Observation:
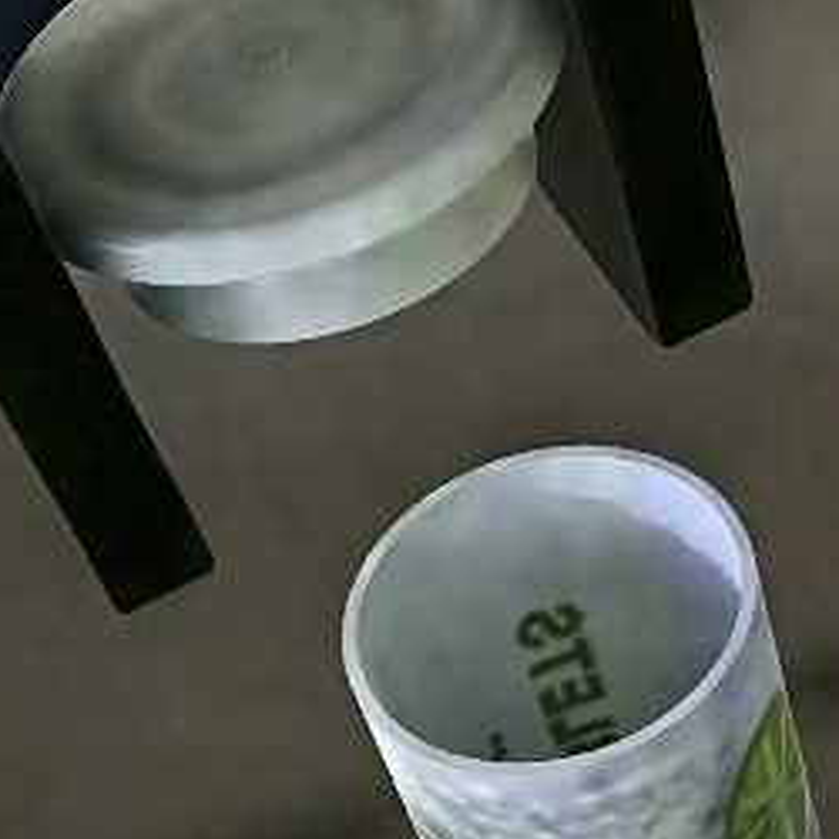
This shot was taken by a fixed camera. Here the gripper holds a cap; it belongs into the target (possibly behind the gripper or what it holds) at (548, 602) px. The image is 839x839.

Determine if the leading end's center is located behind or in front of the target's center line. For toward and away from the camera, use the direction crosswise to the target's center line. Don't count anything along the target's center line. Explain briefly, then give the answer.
Leading end at (325, 194), target at (548, 602)
Gap along the axis ≈ 34.5 mm
Pushed straight in, it lands at (455, 545)
Its miss has a component of 84.5 px away from the viewer
Scale that way ≈ 10.4 px/mm
Offset = 84.5 / 10.4 = 8.1 mm
Answer: Behind

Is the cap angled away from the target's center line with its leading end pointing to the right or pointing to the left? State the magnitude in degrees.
2° right

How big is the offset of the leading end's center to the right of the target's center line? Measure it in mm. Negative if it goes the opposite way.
-4.9

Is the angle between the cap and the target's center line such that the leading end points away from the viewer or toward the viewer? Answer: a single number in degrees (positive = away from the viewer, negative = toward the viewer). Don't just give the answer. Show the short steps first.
If it were straight, the cap would be seen about 50° from end-on
It's seen about 55° from end-on
Its tail end leans 55 - 50 = 5° away from the viewer, so its leading end points toward the viewer
Answer: -5

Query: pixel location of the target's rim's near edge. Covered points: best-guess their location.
(602, 749)

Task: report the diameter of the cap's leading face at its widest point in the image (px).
439

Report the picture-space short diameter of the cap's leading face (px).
255

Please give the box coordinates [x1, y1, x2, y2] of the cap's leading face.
[114, 59, 537, 343]

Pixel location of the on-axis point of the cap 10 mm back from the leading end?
(273, 66)

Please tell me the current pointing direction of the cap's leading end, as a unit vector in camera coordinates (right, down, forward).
[0.17, 0.68, 0.72]

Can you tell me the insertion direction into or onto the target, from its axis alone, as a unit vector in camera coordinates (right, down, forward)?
[0.12, 0.64, 0.76]

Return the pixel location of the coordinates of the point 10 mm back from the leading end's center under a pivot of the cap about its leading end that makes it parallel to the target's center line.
(280, 71)

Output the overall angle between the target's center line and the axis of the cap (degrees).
4
